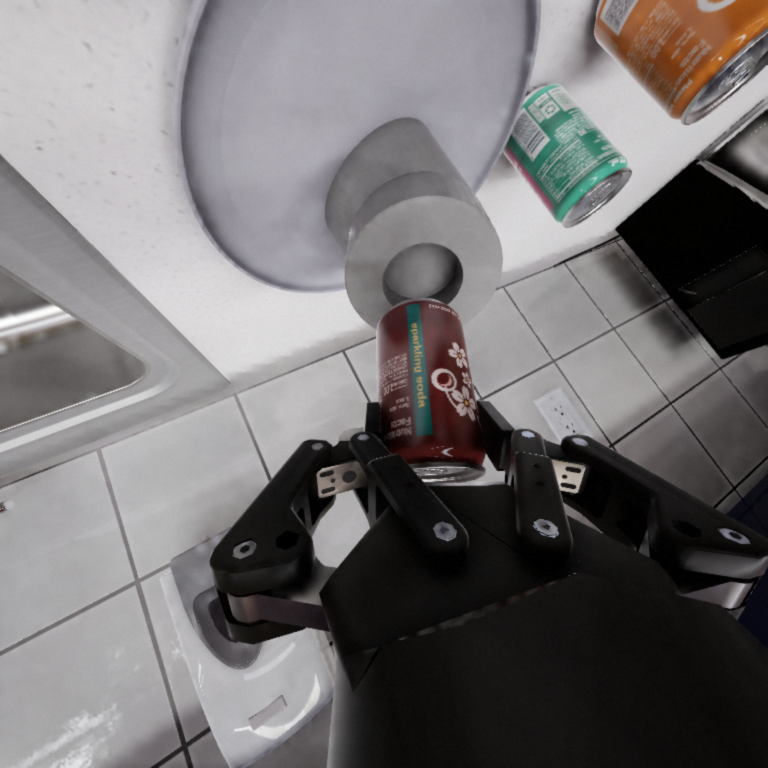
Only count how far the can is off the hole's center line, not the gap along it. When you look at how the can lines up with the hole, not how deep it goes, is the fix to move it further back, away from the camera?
No
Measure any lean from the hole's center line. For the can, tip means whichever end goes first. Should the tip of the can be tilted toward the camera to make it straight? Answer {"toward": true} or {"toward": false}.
{"toward": false}
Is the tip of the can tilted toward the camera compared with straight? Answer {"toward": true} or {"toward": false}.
{"toward": true}
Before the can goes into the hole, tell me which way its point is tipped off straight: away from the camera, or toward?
Toward
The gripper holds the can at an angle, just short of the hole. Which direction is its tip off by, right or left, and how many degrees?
Right, 2 degrees
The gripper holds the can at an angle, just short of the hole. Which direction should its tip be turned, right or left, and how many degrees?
Left, 2 degrees
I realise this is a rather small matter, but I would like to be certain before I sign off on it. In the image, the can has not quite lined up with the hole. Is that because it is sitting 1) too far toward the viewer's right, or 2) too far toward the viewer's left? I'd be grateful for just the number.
2
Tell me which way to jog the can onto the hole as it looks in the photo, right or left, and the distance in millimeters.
Right, 7.4 millimeters
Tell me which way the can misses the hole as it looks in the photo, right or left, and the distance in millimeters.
Left, 7.4 millimeters
